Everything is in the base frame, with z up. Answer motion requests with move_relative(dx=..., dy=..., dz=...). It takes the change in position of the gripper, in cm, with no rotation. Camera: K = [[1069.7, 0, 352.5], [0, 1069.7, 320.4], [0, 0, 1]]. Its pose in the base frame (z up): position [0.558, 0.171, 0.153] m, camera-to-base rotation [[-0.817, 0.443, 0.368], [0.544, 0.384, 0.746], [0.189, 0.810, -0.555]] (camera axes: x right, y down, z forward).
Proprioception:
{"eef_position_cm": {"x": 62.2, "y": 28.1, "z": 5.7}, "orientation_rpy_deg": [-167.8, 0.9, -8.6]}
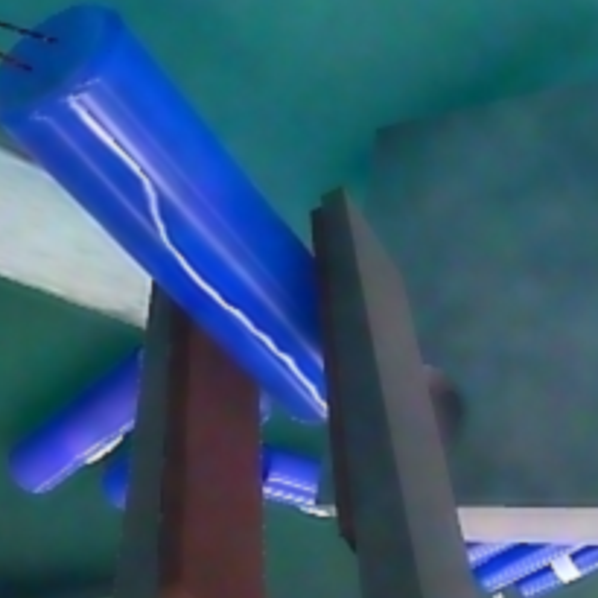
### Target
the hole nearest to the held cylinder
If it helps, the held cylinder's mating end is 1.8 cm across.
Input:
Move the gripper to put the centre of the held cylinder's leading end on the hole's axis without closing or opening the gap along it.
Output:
move_relative(dx=0.1, dy=0.0, dz=-0.2)
